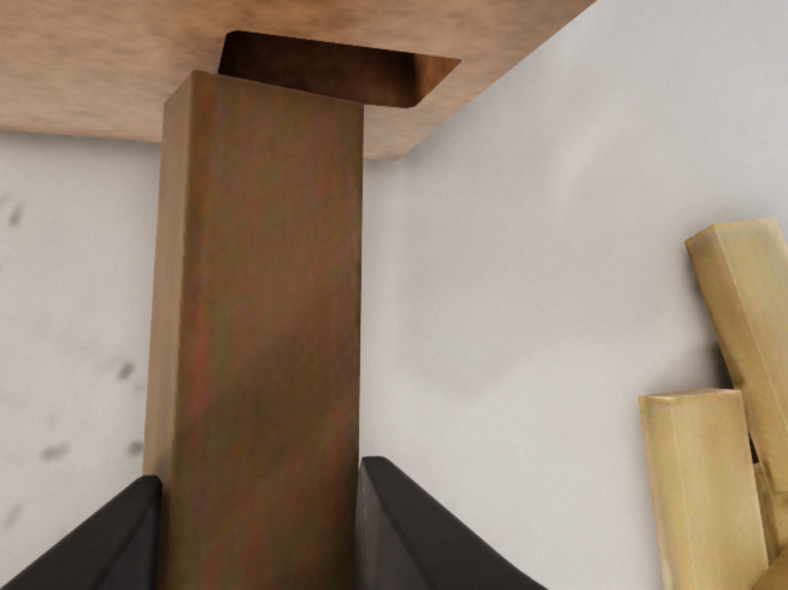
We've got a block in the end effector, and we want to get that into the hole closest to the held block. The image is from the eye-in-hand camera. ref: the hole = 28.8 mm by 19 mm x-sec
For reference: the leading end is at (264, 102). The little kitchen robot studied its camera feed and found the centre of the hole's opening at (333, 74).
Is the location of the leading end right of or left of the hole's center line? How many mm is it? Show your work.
Leading end at (264, 102), hole at (333, 74)
Gap along the axis ≈ 4.0 mm
Pushed straight in, it lands at (265, 72)
Its miss has a component of 67.9 px left
Scale that way ≈ 7.83 px/mm
Offset = 67.9 / 7.83 = 8.7 mm
So: left, 8.7 mm

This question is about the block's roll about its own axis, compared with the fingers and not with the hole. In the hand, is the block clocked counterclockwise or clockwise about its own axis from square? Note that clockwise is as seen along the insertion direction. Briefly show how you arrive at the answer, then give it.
Across its leading end, its midline runs from (176, 85) to (342, 117)
Square in the fingers, that would run from (173, 98) to (352, 106)
So it's rolled about 23° clockwise
So: clockwise

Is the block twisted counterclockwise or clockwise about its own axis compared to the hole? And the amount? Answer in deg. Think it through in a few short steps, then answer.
Across its leading end, its midline runs from (176, 85) to (342, 117)
Matched to the hole, that would run from (172, 93) to (349, 110)
So it's rolled about 14° clockwise
So: clockwise, 14°
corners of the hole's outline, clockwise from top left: (227, 28), (464, 59), (412, 109), (213, 88)
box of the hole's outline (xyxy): [213, 28, 464, 109]
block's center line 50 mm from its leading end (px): (257, 512)
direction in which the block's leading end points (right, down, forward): [-0.01, -0.99, 0.16]
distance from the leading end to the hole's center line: 8.7 mm
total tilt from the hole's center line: 0°
